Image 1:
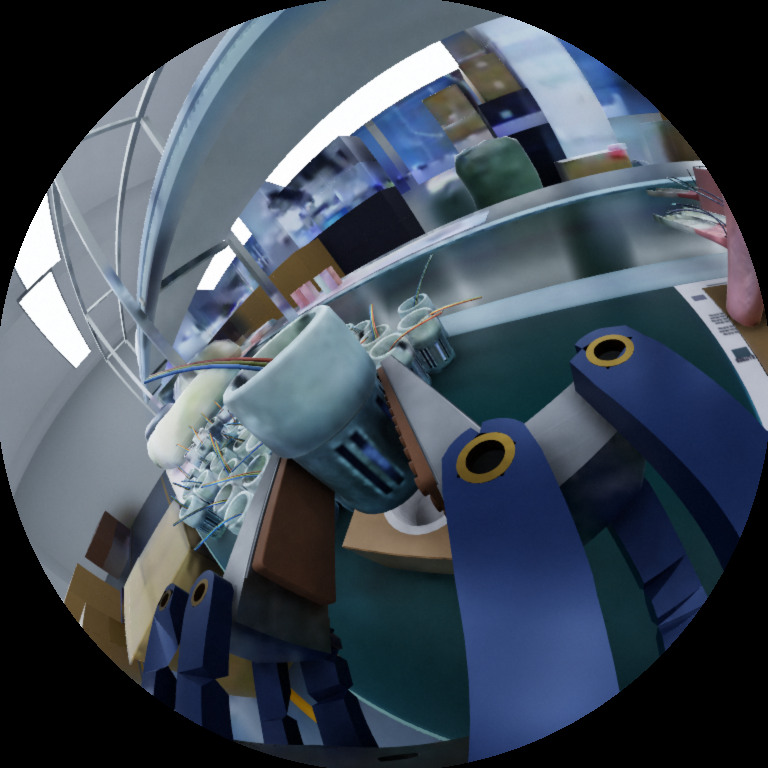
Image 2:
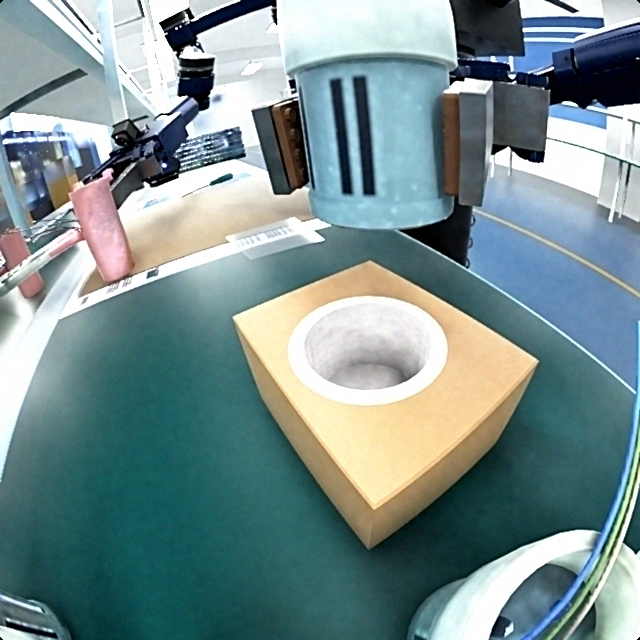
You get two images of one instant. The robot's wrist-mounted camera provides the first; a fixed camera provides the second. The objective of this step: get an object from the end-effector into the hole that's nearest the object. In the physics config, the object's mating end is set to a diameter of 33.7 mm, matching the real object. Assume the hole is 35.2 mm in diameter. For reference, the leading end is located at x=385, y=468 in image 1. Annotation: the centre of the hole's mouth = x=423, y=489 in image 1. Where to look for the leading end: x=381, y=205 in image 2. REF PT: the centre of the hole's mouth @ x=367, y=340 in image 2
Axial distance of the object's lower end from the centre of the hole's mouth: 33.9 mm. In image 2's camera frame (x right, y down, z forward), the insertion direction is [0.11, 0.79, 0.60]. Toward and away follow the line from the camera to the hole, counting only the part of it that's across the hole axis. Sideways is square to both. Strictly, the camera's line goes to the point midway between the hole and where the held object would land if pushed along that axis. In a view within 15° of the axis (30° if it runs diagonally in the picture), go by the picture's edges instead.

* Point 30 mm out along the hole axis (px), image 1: x=387, y=453
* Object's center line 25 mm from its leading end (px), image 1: x=338, y=421
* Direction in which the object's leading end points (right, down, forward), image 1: [0.53, 0.70, 0.48]
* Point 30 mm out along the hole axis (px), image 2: x=364, y=235
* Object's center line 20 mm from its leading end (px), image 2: x=376, y=122
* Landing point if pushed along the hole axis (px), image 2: x=382, y=319
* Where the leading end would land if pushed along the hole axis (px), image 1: x=428, y=507

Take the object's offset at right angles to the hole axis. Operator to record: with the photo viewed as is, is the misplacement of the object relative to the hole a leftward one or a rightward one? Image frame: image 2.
Rightward

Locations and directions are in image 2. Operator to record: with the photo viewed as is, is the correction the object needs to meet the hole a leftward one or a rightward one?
Leftward

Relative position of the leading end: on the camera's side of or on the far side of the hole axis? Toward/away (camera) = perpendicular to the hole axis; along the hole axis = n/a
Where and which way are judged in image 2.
Far side

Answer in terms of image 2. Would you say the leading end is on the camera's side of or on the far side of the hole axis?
Far side

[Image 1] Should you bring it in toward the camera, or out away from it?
Out away from it

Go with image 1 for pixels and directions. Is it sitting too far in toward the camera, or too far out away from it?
Too far in toward the camera
